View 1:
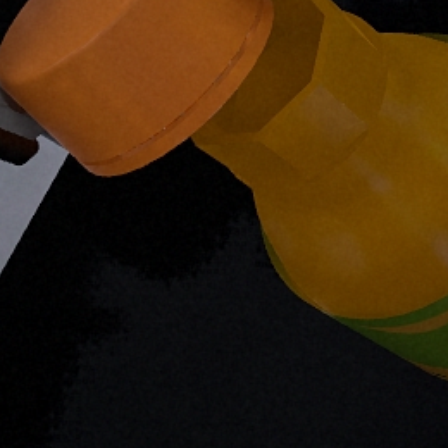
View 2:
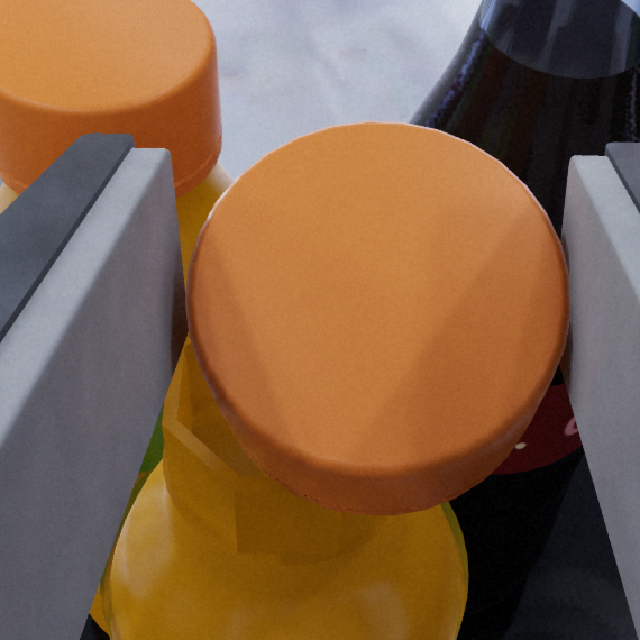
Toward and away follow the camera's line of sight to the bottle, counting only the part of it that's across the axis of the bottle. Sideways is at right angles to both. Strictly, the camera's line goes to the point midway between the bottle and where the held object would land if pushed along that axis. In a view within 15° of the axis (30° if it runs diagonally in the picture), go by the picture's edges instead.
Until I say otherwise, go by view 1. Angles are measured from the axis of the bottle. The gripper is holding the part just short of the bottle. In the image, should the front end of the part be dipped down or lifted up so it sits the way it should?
up
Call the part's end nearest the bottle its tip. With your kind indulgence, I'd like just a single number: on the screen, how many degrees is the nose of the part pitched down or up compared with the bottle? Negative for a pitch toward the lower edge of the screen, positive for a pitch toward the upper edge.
-9°
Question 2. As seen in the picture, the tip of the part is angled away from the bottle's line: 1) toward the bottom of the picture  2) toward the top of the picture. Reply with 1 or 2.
1
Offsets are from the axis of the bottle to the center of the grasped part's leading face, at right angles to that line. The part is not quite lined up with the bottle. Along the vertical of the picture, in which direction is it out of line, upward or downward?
Downward
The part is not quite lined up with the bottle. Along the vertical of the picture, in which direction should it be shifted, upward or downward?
Upward
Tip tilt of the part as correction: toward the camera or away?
As correction, the tip should be tilted 19° away from the camera.
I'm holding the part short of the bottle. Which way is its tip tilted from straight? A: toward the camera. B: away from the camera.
A
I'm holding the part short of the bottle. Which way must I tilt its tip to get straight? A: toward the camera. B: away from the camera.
B
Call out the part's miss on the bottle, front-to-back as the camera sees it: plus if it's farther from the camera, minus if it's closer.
+1.8 mm
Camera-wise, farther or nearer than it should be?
Farther
